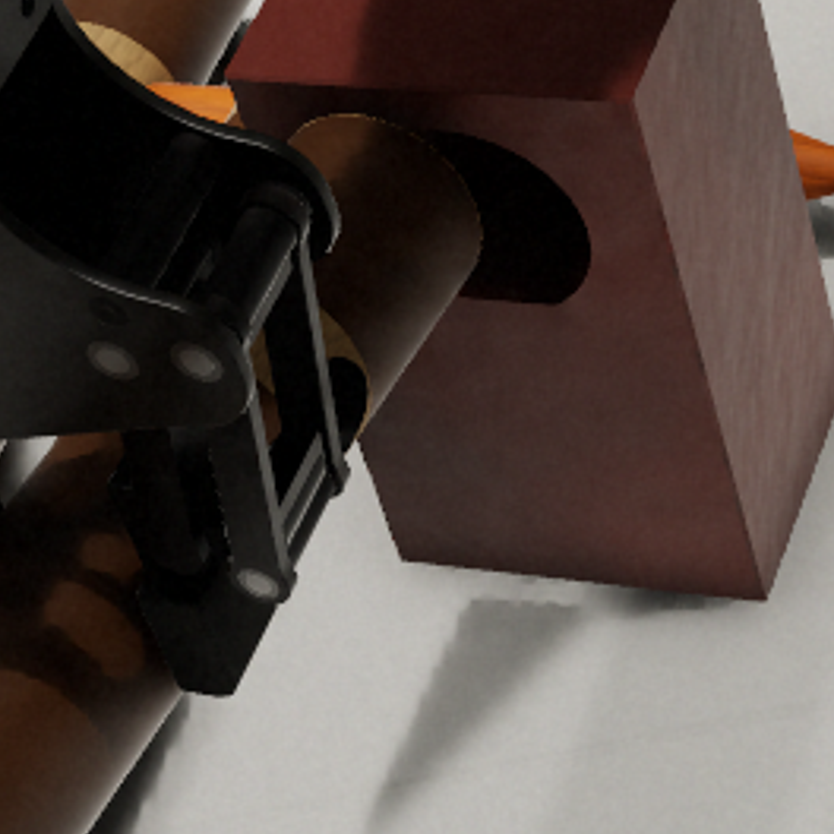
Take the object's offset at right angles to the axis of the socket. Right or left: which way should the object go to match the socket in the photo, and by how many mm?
Right, 12.0 mm
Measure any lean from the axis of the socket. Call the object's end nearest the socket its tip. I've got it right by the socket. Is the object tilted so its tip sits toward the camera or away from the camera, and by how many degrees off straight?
Tip away from the camera, 6°
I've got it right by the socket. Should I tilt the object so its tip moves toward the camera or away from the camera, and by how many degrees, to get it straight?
Tip toward the camera, 6°
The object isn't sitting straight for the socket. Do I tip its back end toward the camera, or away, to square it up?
Away
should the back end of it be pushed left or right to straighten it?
right
